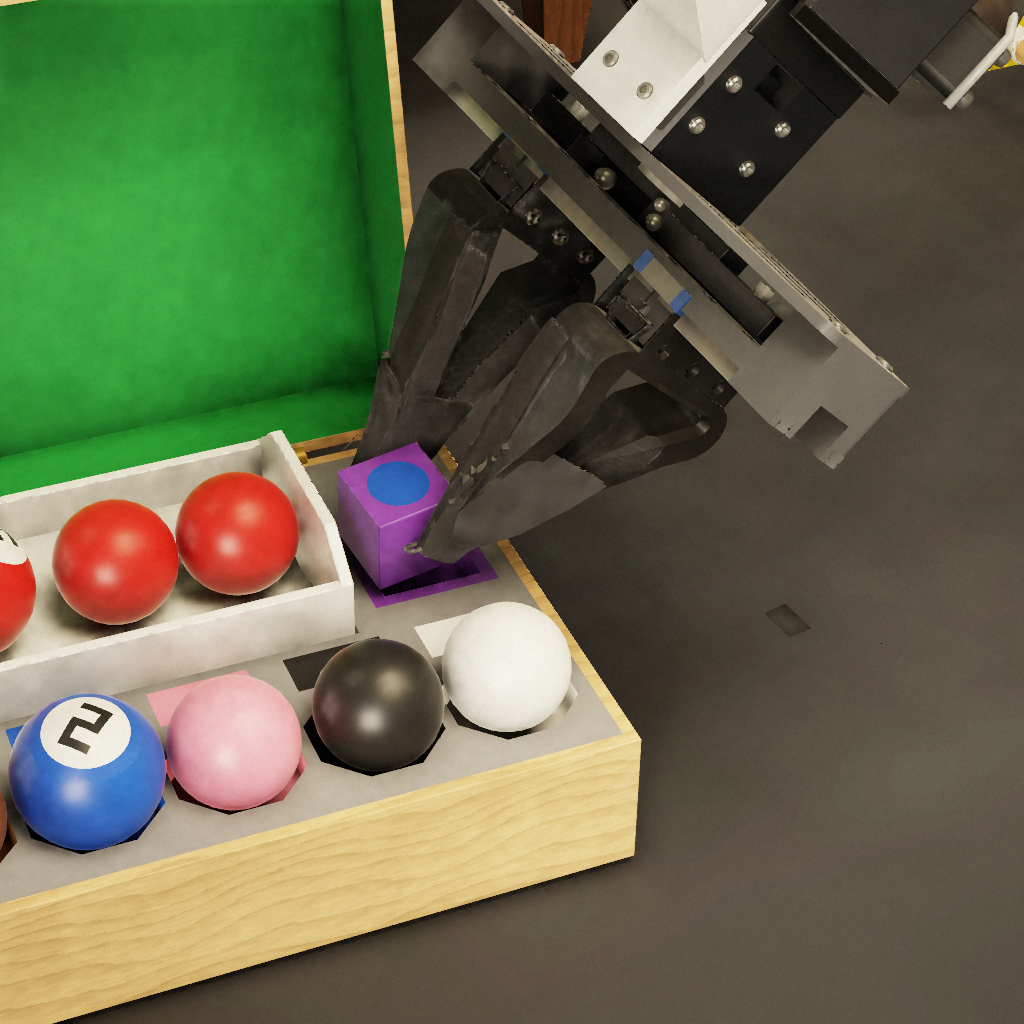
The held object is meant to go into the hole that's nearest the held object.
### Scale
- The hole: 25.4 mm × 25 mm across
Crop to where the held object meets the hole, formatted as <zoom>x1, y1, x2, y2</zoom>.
<zoom>270, 420, 550, 700</zoom>
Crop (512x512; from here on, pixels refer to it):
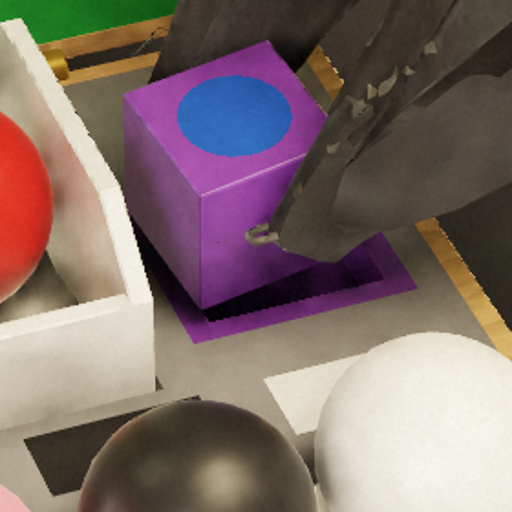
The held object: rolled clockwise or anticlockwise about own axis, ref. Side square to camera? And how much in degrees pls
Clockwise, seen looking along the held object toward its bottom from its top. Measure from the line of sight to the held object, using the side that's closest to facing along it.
anticlockwise, 28.6°
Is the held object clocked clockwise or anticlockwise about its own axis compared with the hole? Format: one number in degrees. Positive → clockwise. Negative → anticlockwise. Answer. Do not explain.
-9.0
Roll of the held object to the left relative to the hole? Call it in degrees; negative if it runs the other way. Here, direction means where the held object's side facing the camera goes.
-9.0
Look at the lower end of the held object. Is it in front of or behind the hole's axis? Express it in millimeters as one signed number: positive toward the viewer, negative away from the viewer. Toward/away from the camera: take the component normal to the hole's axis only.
2.7
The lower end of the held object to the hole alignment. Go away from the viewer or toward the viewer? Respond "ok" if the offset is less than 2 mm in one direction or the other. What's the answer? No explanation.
away
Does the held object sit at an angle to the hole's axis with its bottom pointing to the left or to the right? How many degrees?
left, 0.7°
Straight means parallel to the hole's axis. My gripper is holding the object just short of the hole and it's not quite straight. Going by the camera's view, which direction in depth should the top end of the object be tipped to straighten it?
Away from the camera
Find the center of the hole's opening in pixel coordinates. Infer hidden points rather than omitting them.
(265,247)
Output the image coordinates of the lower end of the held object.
(234,231)
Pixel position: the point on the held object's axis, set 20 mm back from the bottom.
(234,126)
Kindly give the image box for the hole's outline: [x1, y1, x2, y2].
[147, 174, 384, 323]
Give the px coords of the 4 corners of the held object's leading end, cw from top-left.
(123,207), (266,152), (346,255), (200,313)
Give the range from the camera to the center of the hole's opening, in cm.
63.1 cm
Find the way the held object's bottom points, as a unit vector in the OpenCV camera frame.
[-0.03, 0.70, 0.71]
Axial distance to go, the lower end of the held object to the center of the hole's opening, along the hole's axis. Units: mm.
4.8 mm
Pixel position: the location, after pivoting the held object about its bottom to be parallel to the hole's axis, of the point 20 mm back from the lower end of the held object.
(232,111)
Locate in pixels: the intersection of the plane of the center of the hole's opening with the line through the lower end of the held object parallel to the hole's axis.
(234,259)
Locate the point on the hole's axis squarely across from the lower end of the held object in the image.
(264,219)
